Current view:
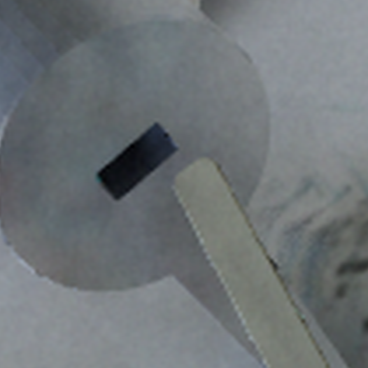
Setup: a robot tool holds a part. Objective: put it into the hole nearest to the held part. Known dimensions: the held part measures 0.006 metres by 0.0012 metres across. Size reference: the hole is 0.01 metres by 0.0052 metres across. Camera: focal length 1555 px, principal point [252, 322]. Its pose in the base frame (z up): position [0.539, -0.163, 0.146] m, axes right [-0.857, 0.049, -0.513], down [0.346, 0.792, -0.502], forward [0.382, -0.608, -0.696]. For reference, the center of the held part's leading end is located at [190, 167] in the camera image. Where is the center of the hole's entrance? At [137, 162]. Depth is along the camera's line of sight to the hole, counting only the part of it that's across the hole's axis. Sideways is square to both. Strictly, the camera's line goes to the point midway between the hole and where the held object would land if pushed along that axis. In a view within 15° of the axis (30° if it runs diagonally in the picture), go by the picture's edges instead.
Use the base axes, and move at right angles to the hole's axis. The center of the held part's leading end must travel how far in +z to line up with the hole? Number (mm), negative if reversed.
4.0
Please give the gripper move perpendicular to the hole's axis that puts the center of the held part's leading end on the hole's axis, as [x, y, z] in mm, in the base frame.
[3.7, 2.0, 4.0]
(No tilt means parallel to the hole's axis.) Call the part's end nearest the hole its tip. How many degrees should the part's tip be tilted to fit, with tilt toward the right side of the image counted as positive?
-11°
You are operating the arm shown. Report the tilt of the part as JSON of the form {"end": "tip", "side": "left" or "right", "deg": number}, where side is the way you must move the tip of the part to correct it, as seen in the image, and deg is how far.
{"end": "tip", "side": "left", "deg": 11}
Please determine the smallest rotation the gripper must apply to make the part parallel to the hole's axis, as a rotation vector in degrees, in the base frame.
[10, 5, 12]
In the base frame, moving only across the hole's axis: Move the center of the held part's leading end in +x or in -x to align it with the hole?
+x
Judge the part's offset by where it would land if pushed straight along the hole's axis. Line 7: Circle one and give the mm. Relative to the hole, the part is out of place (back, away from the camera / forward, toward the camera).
Back, away from the camera, 3.9 mm
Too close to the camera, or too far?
Too far.
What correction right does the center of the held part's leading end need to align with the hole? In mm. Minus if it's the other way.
-4.3
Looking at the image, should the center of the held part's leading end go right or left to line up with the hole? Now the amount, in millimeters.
Left, 4.3 mm
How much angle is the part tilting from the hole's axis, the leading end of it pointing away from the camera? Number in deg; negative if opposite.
-12
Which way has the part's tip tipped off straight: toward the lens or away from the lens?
Toward the lens, by 12°.
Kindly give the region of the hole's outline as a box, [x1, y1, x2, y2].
[93, 121, 179, 202]
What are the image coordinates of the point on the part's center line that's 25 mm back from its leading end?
[274, 322]
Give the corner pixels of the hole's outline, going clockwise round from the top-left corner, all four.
[93, 176], [157, 121], [179, 148], [116, 202]
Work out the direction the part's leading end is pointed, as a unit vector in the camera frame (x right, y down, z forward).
[-0.39, -0.74, 0.55]
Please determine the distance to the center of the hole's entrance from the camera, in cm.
18.6 cm
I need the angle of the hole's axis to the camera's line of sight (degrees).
37 degrees
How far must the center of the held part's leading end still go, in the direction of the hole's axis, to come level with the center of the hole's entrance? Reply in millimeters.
2.7 mm
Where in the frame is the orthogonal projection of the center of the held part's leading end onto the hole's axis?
[146, 172]
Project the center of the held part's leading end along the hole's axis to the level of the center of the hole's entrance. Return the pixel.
[181, 157]
